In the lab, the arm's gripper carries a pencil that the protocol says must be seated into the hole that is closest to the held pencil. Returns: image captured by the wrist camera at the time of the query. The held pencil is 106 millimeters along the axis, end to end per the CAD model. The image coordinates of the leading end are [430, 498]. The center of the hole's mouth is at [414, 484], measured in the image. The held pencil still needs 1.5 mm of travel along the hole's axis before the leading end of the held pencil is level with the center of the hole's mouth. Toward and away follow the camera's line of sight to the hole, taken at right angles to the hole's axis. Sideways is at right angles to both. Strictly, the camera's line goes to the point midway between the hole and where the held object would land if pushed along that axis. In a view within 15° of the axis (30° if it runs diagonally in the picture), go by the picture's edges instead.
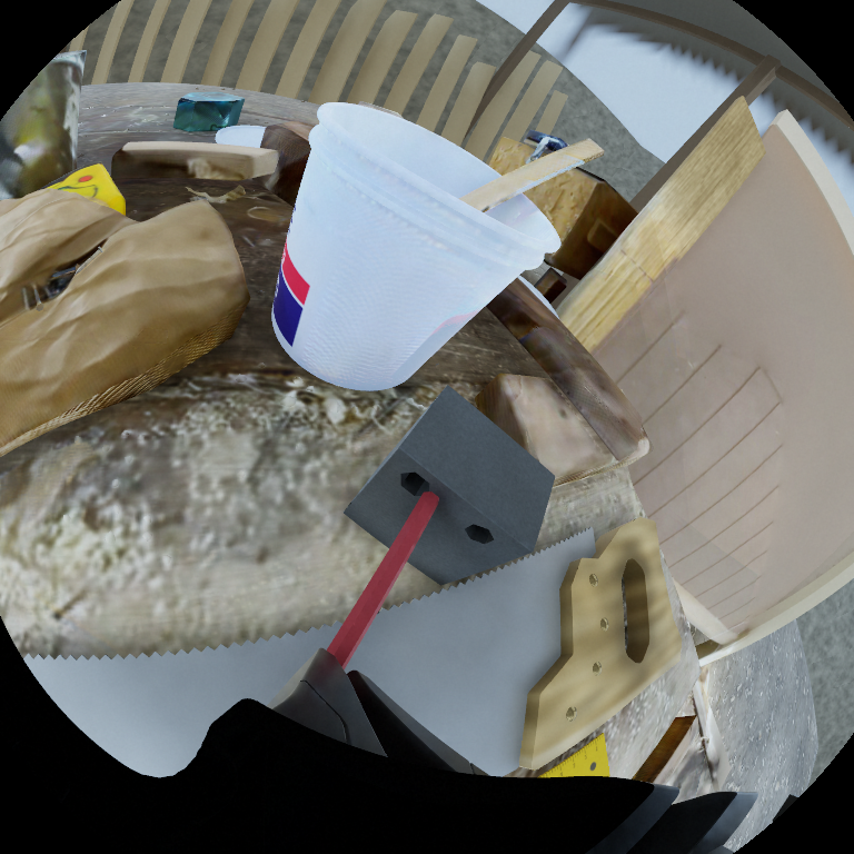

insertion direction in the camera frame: [0.43, -0.58, 0.69]

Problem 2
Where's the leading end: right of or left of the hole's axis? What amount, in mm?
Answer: 6.6 mm right
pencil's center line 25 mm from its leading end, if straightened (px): [392, 560]
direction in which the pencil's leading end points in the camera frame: [0.39, -0.54, 0.75]
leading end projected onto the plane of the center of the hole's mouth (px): [432, 494]

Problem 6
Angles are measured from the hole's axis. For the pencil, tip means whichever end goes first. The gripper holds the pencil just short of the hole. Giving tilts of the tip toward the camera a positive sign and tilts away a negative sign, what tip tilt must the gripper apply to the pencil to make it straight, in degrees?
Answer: +5°

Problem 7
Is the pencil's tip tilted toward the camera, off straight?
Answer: No.

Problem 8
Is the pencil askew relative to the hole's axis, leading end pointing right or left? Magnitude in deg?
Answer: 1 degree left
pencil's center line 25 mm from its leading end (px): [395, 559]
